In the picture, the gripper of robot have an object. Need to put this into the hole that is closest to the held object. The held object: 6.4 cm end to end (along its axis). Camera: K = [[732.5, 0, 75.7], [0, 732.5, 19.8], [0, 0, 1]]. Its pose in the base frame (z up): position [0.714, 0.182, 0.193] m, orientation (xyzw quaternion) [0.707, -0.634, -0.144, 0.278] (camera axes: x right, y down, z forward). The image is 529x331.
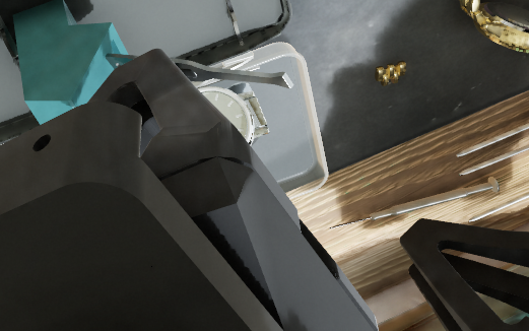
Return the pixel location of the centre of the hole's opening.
(116, 53)
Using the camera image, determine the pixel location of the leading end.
(111, 63)
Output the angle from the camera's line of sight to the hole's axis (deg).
59
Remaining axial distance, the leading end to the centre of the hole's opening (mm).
1 mm
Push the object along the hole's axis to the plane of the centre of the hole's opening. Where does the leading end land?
(107, 63)
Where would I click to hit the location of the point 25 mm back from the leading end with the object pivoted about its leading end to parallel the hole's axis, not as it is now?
(193, 60)
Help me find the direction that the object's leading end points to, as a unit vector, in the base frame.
[-0.55, 0.33, -0.77]
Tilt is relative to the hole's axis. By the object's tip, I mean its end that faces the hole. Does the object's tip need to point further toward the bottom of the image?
Yes
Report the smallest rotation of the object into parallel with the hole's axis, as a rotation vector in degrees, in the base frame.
[21, 5, -13]
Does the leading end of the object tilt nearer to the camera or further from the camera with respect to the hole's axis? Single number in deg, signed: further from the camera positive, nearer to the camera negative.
24
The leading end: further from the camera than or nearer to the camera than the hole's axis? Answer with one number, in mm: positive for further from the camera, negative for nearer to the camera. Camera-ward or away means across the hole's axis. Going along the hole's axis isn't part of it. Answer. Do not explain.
-5
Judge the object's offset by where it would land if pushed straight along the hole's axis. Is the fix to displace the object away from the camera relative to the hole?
Yes
